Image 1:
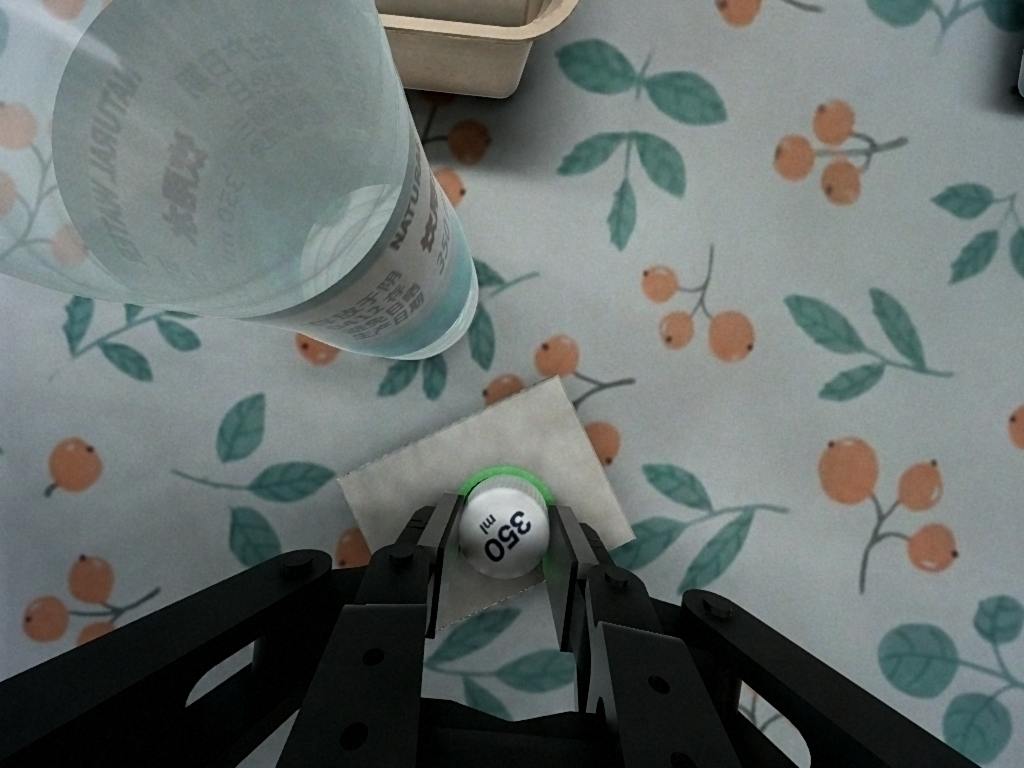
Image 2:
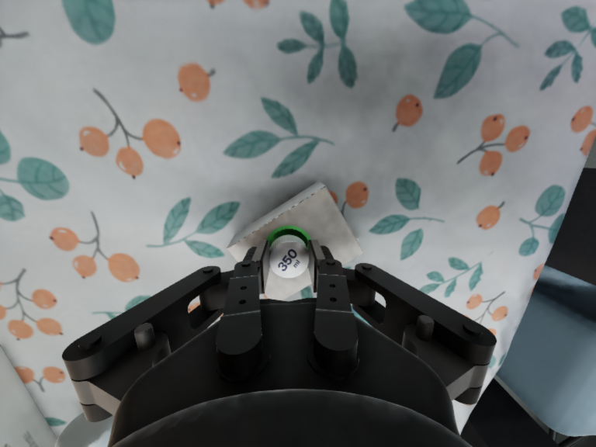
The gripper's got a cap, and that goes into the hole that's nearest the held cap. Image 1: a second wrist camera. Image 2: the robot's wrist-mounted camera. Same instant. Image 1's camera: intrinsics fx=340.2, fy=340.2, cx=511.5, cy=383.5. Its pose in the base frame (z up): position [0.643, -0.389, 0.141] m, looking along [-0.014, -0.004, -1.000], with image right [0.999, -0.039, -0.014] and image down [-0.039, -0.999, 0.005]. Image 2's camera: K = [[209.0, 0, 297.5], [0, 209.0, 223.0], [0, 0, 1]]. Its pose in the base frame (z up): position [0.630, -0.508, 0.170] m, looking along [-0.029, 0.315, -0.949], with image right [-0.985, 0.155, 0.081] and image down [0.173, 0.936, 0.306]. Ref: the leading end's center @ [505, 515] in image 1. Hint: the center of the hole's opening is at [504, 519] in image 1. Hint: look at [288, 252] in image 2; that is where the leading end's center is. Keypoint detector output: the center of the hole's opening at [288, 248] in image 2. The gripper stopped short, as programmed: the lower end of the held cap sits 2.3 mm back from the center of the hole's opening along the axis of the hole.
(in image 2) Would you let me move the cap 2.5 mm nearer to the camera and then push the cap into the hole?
Yes. It's already straight, so go ahead.
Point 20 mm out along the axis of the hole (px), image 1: [501, 546]
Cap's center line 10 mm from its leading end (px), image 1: [504, 528]
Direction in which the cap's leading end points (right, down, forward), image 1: [0.03, -0.04, 1.00]
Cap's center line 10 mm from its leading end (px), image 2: [289, 258]
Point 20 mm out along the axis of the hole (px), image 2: [289, 260]
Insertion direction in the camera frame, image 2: [-0.08, -0.31, 0.95]
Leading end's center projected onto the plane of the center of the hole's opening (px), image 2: [288, 251]
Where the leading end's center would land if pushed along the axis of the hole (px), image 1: [505, 512]
